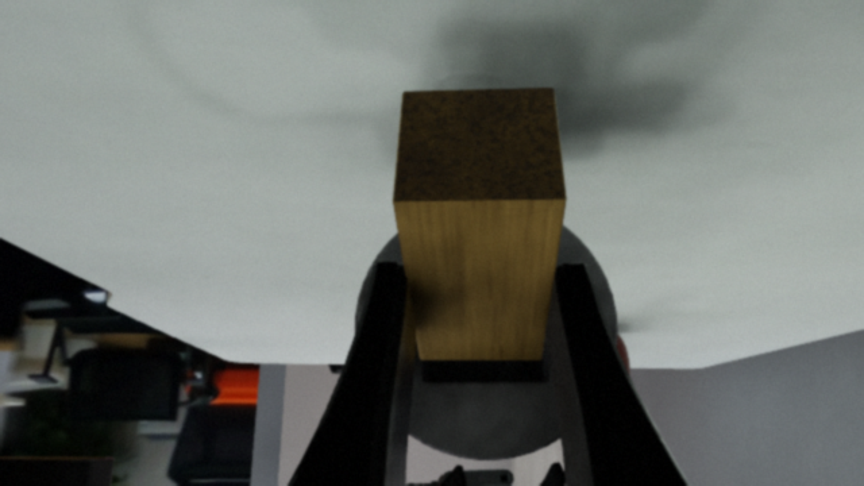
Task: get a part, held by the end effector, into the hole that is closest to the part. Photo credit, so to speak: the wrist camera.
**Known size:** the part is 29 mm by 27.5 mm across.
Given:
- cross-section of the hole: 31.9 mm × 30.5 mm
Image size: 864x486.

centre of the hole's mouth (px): (484, 322)
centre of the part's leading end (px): (479, 309)
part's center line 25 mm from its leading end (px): (479, 250)
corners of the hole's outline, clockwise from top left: (422, 265), (544, 264), (549, 382), (422, 382)
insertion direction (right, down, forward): [0.07, 0.28, 0.96]
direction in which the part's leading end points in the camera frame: [0.06, 0.59, 0.80]
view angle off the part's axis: 30.8°
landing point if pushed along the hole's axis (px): (480, 315)

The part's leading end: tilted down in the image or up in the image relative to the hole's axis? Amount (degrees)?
down, 20.2°

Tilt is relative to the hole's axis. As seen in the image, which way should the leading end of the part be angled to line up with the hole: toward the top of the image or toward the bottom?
top

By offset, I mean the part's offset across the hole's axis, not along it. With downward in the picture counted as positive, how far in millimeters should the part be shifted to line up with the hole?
+1.9 mm

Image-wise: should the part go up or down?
Down

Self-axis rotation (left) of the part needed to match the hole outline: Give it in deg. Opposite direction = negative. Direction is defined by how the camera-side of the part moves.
-0.5

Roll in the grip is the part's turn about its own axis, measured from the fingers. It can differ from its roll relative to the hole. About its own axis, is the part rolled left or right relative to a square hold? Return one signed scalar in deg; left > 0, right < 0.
1.0

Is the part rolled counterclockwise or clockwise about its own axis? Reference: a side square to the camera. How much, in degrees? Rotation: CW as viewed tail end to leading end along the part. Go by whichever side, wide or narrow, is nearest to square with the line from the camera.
0.0°
